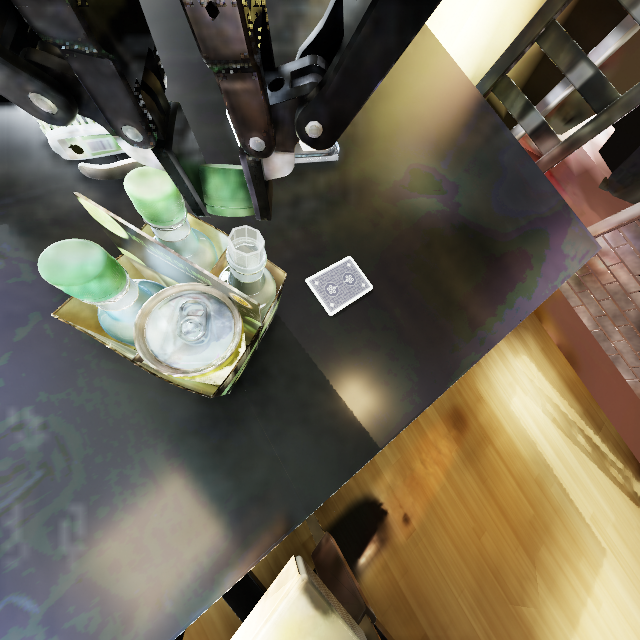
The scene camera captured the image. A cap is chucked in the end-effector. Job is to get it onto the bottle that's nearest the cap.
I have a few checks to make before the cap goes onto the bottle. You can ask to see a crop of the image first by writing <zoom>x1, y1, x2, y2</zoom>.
<zoom>150, 140, 300, 290</zoom>
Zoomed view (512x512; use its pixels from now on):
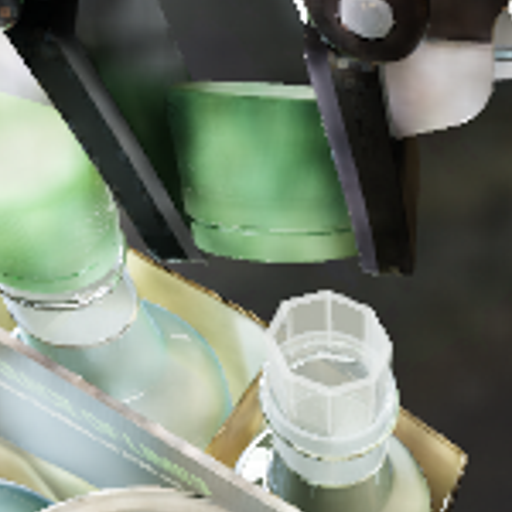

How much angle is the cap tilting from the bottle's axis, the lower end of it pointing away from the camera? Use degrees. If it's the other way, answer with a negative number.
-38

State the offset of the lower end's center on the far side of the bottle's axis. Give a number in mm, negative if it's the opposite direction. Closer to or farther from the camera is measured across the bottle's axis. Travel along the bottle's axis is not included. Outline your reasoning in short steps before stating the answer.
Lower end at (286, 242), bottle at (329, 342)
Gap along the axis ≈ 19.5 mm
Pushed straight on, it lands at (293, 324)
Its miss has a component of 15.6 px further from the camera
Scale that way ≈ 5.09 px/mm
Offset = 15.6 / 5.09 = 3.1 mm
Final answer: 3.1

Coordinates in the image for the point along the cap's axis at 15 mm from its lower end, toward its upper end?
(269, 122)

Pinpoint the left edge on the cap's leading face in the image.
(193, 240)

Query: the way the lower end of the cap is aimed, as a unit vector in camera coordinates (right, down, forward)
[-0.07, 0.80, 0.59]

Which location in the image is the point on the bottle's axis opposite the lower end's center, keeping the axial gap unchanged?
(327, 262)
